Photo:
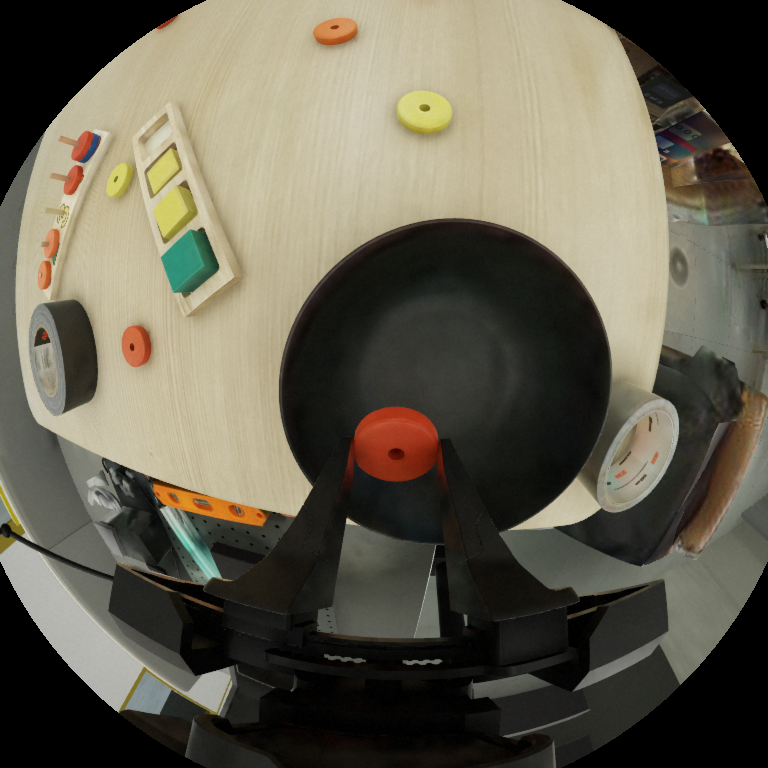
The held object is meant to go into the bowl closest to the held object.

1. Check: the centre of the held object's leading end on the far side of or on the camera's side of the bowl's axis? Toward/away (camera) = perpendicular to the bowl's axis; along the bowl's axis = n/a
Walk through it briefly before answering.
Leading end at (396,439), bowl at (462,413)
Gap along the axis ≈ 4.6 mm
Pushed straight in, it lands at (396,434)
Its miss has a component of 6.1 px away from the camera
Scale that way ≈ 2.01 px/mm
Offset = 6.1 / 2.01 = 3.0 mm
=> far side

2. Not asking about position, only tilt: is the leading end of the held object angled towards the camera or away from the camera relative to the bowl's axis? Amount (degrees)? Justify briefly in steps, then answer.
Leading end at (396,439)
10 mm back along its center line: (395,454)
If it were straight, that would be at (395,449)
The difference has a component of 5.0 px away from the camera
At about 2.11 px/mm, that's 5.0 / 2.11 = 2.4 mm
Its back end leans asin(2.4 / 10) = 14° that way, so its leading end points towards the camera
=> 14° towards
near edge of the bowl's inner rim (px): (418,225)
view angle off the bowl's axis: 25°
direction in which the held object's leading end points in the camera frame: [0.05, -0.50, 0.86]
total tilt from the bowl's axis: 14°
